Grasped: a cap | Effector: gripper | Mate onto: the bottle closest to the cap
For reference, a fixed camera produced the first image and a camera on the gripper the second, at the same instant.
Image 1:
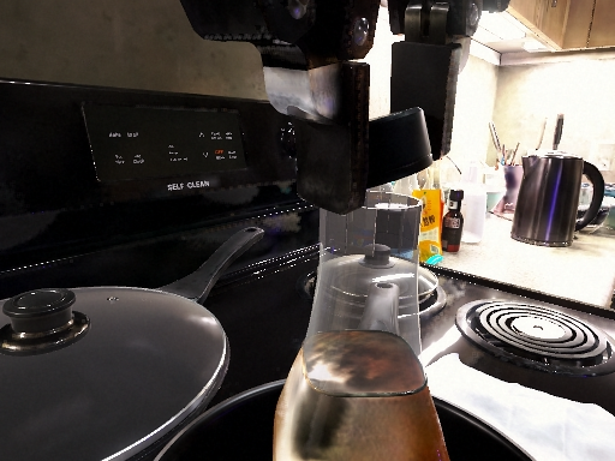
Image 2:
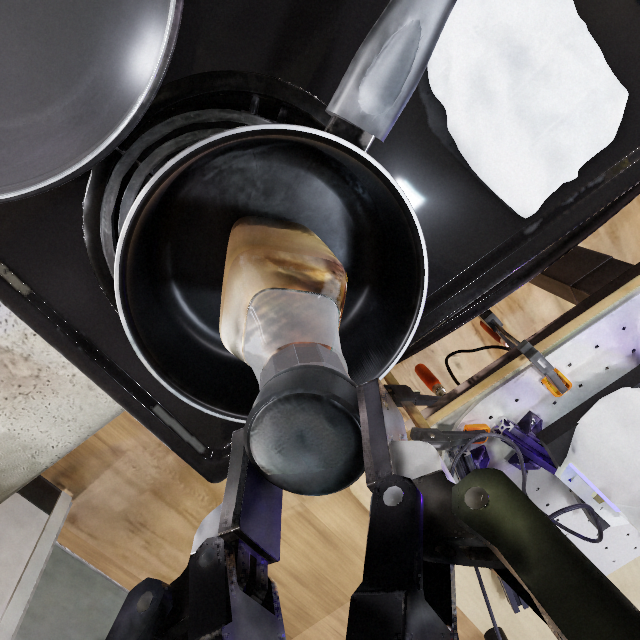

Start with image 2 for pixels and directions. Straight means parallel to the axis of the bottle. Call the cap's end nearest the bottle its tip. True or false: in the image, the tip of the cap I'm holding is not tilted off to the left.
True
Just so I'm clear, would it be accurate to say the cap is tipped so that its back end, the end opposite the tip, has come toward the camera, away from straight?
Yes
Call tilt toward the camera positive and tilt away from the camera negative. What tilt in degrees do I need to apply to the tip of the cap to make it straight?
+8°
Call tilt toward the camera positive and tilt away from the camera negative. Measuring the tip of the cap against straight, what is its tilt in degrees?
-8°
